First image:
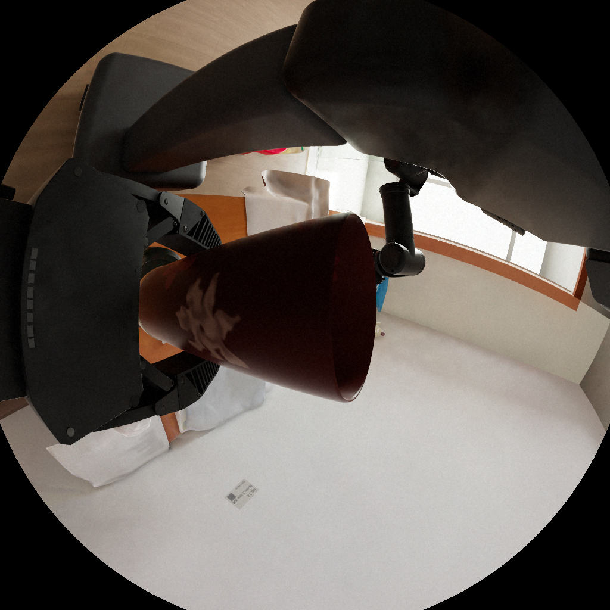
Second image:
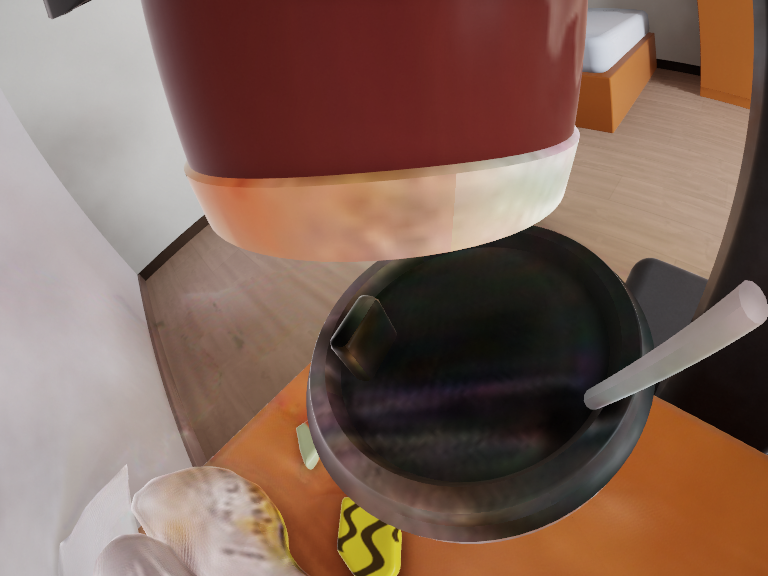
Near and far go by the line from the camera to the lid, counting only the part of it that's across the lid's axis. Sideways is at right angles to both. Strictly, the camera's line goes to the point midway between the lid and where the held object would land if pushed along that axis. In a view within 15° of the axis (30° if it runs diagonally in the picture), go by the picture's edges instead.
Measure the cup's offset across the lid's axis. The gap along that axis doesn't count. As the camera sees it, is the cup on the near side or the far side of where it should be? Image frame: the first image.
the near side
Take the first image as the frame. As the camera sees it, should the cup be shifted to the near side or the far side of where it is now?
the far side
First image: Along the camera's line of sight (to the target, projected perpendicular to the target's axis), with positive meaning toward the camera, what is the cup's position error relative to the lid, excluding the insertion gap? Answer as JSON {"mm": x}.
{"mm": 9.5}
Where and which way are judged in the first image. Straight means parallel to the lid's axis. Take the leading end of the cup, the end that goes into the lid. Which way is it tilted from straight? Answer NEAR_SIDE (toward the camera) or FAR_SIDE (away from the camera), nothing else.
FAR_SIDE
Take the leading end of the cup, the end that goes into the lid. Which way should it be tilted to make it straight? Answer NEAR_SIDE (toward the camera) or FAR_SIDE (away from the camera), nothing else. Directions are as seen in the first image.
NEAR_SIDE
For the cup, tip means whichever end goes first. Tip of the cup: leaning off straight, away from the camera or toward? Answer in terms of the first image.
Away
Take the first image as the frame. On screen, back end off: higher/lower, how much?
Higher, 15°
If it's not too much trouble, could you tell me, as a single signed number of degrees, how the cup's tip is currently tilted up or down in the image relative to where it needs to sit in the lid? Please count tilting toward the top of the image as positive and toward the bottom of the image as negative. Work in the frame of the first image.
-15°
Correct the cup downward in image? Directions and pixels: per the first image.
No
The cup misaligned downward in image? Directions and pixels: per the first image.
Yes
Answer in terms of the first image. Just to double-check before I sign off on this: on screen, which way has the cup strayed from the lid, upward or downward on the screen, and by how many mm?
Downward, 6.1 mm
